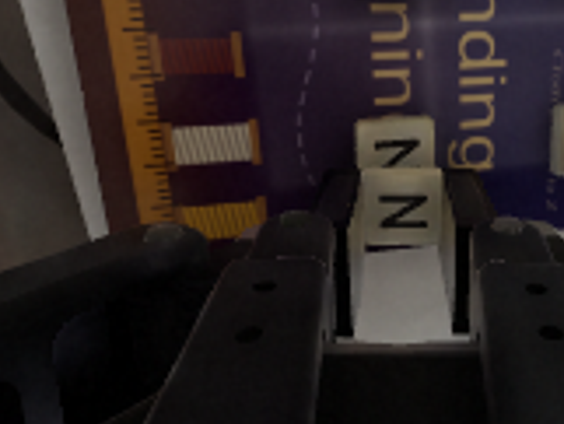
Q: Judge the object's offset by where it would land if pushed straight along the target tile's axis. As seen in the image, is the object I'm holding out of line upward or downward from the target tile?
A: downward
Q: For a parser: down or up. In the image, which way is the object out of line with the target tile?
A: down
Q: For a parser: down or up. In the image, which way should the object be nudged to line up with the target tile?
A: up
